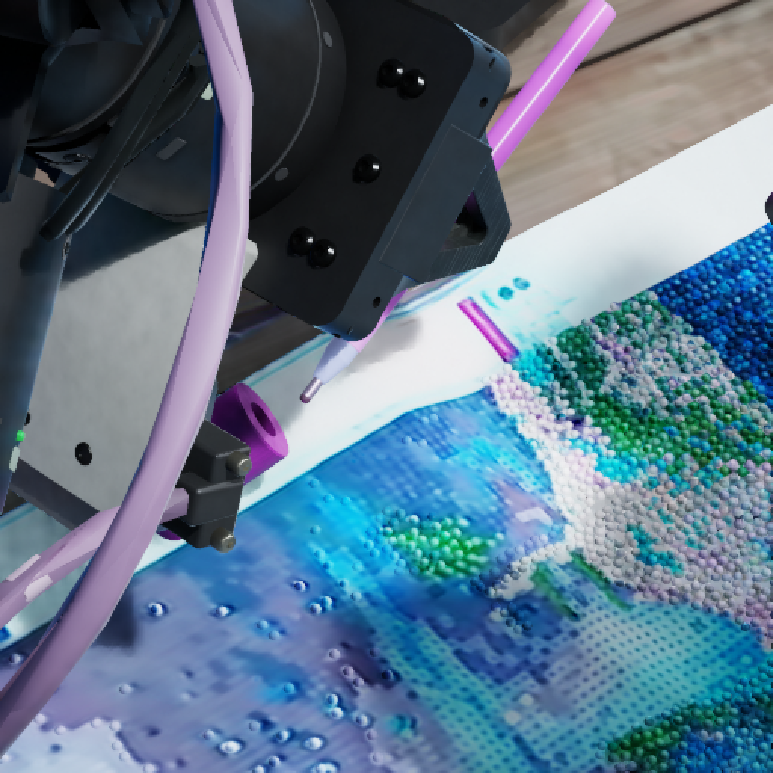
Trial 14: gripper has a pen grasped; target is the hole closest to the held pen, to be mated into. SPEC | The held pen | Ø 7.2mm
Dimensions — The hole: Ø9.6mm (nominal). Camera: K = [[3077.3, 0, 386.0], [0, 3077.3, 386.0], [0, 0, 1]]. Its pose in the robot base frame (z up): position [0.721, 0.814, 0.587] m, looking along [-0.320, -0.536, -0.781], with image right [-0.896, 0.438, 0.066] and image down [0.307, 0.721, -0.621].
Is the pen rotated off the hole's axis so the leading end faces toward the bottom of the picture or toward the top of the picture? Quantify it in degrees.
18.3° down
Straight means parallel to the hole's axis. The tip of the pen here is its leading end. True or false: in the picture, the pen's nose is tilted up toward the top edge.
False
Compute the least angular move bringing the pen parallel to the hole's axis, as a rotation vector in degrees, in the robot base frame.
[-15, 9, -24]
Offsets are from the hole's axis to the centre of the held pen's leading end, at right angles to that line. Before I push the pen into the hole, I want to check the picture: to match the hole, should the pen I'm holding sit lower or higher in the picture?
higher
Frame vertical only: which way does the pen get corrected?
Toward the top
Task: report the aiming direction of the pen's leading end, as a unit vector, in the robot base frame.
[0.83, 0.40, -0.38]
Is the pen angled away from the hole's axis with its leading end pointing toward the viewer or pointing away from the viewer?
toward
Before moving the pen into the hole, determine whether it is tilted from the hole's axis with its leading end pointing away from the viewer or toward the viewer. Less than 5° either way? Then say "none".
toward
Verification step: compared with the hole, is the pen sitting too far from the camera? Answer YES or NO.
NO
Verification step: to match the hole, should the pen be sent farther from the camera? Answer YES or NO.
YES
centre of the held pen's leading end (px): (303, 400)
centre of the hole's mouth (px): (263, 419)
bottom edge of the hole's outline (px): (275, 436)
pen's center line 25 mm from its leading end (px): (368, 314)
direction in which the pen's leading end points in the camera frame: [-0.59, 0.78, -0.18]
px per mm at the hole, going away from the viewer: 1.1
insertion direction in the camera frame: [-0.81, 0.54, 0.22]
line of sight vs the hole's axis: 75.0°
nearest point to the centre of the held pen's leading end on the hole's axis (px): (307, 389)
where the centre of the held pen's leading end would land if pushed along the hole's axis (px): (258, 431)
